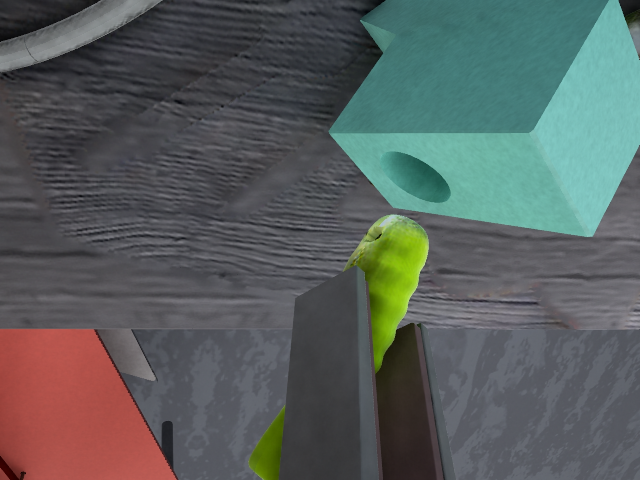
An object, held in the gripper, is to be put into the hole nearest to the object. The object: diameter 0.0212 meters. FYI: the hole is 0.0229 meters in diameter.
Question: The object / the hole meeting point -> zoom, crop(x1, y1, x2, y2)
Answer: crop(330, 110, 530, 310)
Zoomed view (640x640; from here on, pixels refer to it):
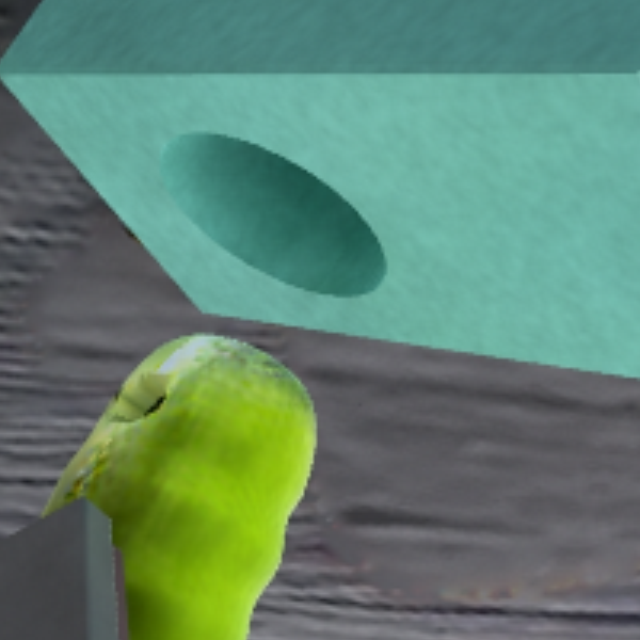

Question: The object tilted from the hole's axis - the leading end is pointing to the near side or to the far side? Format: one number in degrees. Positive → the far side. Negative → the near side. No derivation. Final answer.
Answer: -1

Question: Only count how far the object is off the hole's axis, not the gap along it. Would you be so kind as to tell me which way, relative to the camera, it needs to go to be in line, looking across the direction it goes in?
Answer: Toward the camera

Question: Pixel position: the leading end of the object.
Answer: (249, 361)

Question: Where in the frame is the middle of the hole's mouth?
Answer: (269, 217)

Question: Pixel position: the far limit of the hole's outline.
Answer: (243, 262)

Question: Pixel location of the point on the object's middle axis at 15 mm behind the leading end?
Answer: (176, 506)

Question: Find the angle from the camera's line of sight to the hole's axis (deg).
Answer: 65

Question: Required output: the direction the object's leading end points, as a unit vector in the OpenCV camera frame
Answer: [0.46, -0.85, 0.25]

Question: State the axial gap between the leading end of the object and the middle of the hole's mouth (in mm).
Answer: 11.6

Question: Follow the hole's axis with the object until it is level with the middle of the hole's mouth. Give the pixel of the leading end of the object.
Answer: (313, 259)

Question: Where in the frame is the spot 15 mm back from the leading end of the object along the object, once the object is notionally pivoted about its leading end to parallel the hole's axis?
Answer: (163, 499)

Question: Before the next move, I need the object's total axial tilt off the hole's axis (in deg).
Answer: 5
